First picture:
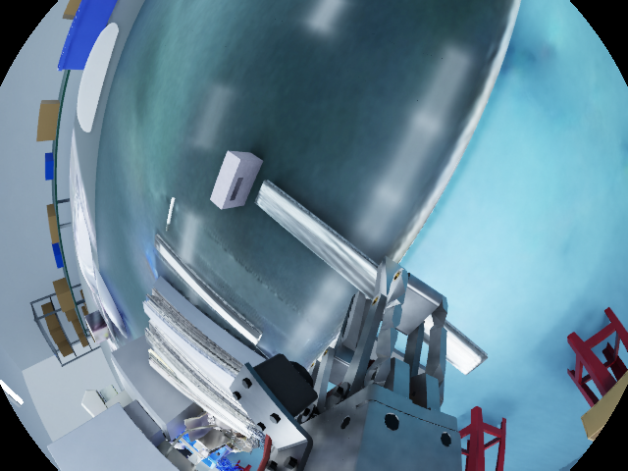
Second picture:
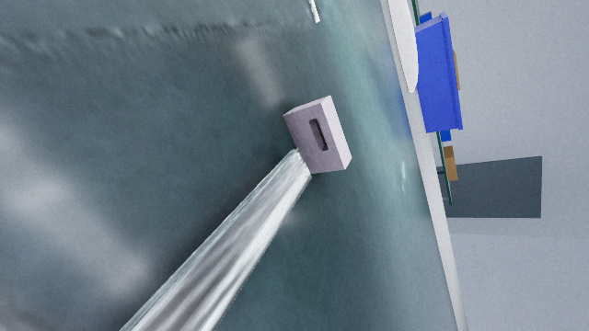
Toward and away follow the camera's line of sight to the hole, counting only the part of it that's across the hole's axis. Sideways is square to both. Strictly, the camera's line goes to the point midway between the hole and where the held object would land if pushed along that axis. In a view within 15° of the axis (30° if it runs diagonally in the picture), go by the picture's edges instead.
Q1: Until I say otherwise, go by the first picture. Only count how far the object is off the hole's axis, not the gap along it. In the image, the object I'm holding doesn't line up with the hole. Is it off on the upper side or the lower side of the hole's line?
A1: upper
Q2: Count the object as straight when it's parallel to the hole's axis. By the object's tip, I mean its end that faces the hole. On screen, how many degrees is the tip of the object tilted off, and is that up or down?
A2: 2°, up
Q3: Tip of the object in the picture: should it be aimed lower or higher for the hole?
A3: lower
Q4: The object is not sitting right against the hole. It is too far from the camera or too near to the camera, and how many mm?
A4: Too far from the camera, by 2.6 mm.
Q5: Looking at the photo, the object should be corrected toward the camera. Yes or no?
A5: Yes
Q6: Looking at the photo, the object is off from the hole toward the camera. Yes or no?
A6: No
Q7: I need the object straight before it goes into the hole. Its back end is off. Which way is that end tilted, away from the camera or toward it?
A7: Toward the camera.
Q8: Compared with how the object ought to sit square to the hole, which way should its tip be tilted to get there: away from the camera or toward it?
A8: Toward it
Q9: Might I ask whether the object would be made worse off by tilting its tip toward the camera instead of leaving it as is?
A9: No
